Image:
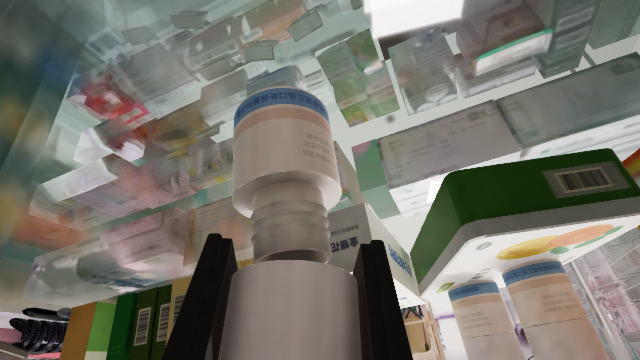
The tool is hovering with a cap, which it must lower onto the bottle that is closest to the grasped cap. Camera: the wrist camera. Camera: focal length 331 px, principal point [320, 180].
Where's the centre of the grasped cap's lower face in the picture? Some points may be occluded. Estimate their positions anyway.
[295, 283]
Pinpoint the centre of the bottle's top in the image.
[293, 262]
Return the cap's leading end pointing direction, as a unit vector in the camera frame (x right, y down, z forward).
[0.01, -0.82, 0.58]
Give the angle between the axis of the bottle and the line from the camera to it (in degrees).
72°
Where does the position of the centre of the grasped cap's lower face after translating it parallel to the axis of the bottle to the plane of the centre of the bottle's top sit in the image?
[293, 262]
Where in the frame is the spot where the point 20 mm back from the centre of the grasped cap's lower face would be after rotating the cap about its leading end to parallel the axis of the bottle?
[300, 351]
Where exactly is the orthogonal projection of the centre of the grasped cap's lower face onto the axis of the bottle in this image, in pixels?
[294, 283]
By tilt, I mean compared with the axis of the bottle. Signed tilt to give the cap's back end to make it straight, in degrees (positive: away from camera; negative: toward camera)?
+4°
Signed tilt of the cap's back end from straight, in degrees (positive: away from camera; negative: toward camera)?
-4°
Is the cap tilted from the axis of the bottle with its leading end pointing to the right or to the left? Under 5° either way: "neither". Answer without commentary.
right
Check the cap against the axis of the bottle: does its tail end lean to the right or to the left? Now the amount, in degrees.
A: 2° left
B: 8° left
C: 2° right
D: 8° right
B
